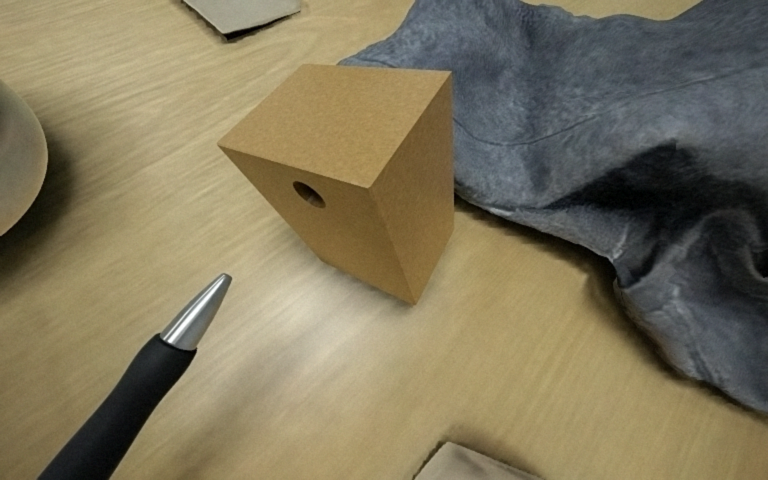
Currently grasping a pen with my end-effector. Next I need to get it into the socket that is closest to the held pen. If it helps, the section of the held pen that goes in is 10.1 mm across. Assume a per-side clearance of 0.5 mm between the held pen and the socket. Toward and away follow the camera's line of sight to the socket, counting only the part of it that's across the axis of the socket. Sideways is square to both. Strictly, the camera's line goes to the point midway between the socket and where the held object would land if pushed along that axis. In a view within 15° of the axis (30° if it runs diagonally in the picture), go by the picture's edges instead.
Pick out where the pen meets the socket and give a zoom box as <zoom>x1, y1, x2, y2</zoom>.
<zoom>50, 140, 380, 470</zoom>
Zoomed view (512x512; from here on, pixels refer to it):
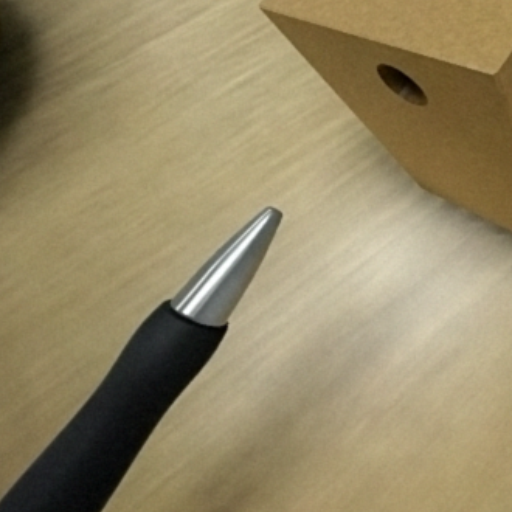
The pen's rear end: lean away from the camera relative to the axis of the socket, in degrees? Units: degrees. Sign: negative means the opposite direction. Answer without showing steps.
+3
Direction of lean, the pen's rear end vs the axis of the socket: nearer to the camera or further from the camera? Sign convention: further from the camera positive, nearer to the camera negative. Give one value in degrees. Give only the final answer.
+3
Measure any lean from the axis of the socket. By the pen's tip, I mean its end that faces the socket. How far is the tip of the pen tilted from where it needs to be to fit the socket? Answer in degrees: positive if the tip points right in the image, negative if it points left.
-3°
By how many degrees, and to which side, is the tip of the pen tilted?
3° to the left
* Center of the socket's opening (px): [402, 86]
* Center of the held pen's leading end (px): [276, 209]
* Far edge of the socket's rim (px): [395, 93]
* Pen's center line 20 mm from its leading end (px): [185, 329]
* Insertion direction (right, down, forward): [0.49, -0.79, 0.37]
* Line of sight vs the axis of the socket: 70 degrees
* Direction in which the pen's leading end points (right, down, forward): [0.48, -0.83, 0.30]
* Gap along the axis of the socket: 29.3 mm
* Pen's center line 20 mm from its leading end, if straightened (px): [176, 329]
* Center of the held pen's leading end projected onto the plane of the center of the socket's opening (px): [388, 75]
